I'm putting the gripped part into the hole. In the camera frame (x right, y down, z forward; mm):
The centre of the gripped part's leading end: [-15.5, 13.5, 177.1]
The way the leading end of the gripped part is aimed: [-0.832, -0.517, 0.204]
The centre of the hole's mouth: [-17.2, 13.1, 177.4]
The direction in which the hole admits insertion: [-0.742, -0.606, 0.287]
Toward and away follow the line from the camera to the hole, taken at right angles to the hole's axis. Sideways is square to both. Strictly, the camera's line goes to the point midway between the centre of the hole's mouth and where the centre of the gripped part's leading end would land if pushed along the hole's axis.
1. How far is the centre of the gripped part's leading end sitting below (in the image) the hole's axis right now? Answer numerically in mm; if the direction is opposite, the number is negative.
-0.7
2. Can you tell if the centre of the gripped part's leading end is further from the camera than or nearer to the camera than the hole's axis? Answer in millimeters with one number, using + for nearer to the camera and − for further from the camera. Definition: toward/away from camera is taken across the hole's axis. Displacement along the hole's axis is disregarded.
-0.1
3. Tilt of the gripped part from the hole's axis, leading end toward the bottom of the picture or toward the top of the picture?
down
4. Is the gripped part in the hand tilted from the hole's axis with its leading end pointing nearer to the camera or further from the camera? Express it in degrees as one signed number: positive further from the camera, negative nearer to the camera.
-4
